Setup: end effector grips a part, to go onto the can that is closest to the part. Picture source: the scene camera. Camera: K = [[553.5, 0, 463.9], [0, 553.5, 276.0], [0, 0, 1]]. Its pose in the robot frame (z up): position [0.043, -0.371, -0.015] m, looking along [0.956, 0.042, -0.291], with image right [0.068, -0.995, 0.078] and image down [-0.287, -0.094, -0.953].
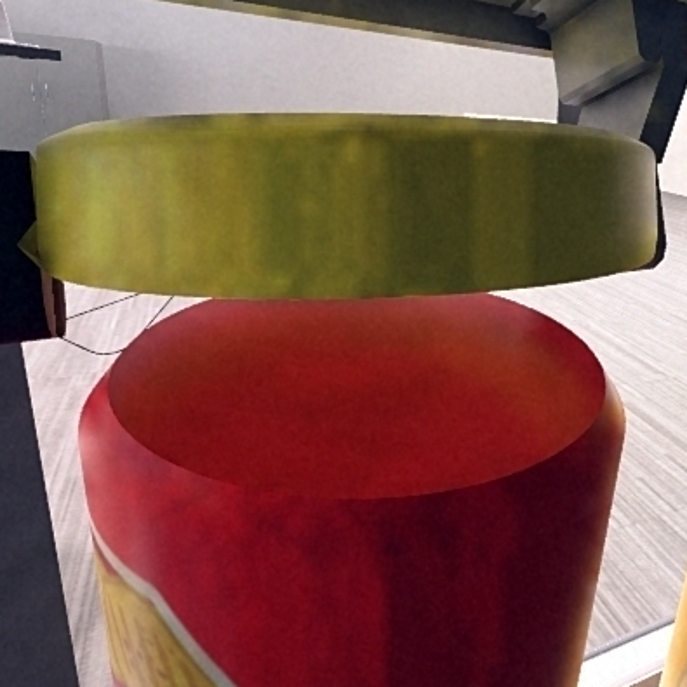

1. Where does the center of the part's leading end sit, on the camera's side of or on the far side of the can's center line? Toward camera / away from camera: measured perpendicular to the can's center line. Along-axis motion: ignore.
Far side
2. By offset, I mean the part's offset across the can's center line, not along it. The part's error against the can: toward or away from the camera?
Away
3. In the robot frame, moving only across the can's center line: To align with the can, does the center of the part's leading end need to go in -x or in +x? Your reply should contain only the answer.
-x
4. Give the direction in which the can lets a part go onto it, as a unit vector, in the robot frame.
[0.00, 0.00, -1.00]
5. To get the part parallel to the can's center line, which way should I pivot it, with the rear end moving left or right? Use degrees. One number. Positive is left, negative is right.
-3
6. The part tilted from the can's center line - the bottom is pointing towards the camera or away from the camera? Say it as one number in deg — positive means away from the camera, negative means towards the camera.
-8
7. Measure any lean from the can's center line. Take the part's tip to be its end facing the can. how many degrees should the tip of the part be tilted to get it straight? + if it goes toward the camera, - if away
-8°
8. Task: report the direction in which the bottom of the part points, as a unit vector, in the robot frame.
[-0.13, -0.09, -0.99]
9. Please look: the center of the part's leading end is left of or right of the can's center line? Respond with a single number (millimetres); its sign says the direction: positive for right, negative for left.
-0.5
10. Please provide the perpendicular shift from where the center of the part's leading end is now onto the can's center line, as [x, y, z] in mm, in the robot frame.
[-4.2, -1.4, 0.0]
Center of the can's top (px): [375, 345]
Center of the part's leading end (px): [374, 246]
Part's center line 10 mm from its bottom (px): [372, 170]
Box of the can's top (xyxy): [98, 276, 613, 506]
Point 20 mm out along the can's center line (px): [380, 197]
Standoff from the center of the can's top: 12.7 mm
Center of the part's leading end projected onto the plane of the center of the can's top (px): [371, 332]
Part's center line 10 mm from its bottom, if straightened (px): [376, 171]
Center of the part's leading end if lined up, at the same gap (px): [378, 254]
